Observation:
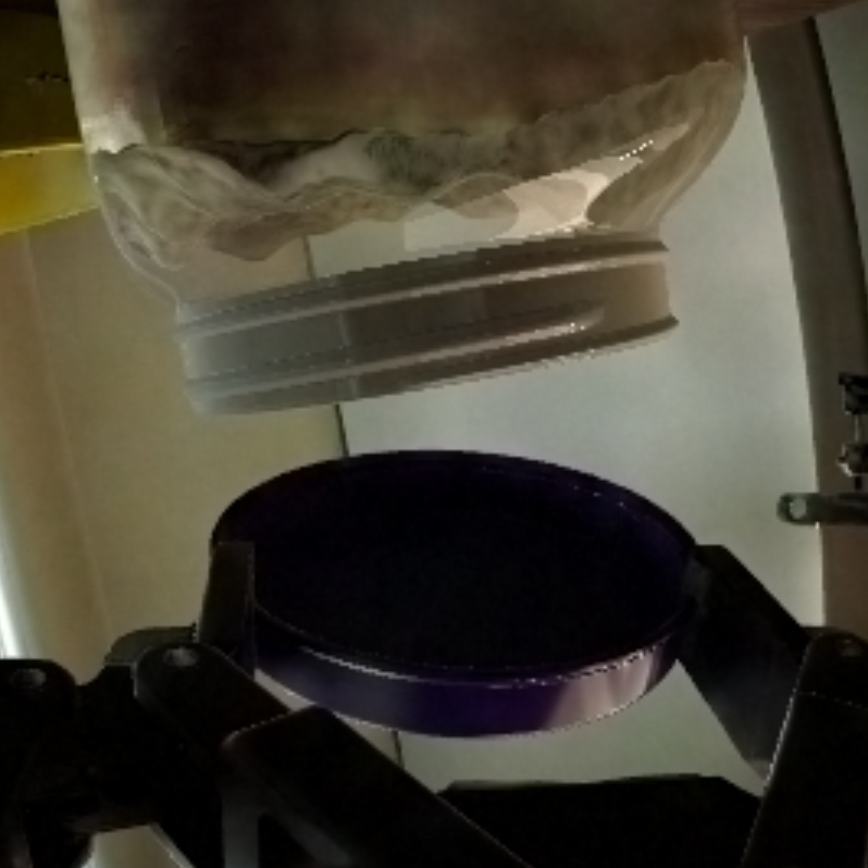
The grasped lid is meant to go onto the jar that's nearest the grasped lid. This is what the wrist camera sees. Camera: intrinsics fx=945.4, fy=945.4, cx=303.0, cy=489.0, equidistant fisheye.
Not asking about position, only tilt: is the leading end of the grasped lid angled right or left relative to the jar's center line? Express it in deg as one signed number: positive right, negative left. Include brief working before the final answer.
Leading end at x=460, y=535
10 mm back along its center line: x=456, y=581
If it were straight, that would be at x=467, y=584
The difference has a component of 10.2 px left
At about 5.15 px/mm, that's 10.2 / 5.15 = 2.0 mm
Its back end leans asin(2.0 / 10) = 12° that way, so its leading end points right
Answer: 12
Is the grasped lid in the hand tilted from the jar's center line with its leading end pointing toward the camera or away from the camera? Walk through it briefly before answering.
Leading end at x=460, y=535
10 mm back along its center line: x=456, y=581
If it were straight, that would be at x=467, y=584
The difference has a component of 2.9 px away from the camera
At about 1.55 px/mm, that's 2.9 / 1.55 = 1.9 mm
Its back end leans asin(1.9 / 10) = 11° that way, so its leading end points toward the camera
Answer: Toward
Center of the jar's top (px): x=432, y=369
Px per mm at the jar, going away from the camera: 0.4
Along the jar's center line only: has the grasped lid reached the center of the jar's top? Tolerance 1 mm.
No
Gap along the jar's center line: 32.1 mm
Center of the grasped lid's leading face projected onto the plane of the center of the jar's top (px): x=433, y=367
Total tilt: 16°
